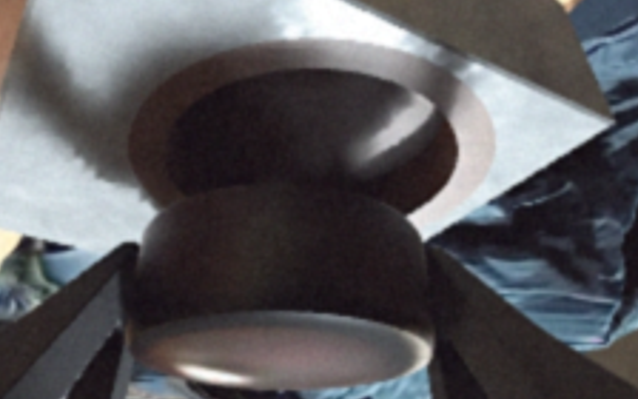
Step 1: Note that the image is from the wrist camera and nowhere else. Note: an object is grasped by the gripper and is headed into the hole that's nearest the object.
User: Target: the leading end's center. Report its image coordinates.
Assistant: [282, 250]
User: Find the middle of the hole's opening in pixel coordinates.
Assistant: [309, 168]
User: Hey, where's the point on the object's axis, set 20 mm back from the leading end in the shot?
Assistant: [280, 358]
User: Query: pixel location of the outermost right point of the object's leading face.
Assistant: [421, 251]
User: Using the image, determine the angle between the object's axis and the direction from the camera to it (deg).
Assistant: 67 degrees
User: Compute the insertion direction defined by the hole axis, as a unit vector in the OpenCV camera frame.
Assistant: [0.01, -0.76, 0.65]
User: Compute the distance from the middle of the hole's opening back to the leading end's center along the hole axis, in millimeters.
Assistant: 10.2 mm
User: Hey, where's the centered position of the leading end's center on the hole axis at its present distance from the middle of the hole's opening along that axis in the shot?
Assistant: [310, 216]
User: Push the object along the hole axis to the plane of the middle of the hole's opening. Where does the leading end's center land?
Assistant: [283, 204]
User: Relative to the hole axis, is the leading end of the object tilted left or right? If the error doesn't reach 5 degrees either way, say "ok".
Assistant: ok
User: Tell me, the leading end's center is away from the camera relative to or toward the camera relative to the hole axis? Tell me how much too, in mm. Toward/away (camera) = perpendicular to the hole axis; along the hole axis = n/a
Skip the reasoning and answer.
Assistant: Away, 13.2 mm
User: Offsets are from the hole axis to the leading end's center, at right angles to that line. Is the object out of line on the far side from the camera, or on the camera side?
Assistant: On the far side from the camera, 13.2 mm.
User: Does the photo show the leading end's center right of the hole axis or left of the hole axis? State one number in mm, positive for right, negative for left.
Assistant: -5.3
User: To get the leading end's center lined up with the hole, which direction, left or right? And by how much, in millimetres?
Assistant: Right, 5.3 mm
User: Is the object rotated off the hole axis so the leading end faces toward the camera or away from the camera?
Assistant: Toward
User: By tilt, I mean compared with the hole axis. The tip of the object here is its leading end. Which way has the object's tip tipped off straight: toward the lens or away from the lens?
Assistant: Toward the lens, by 3°.
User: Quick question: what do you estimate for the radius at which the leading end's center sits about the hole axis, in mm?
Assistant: 14.2 mm
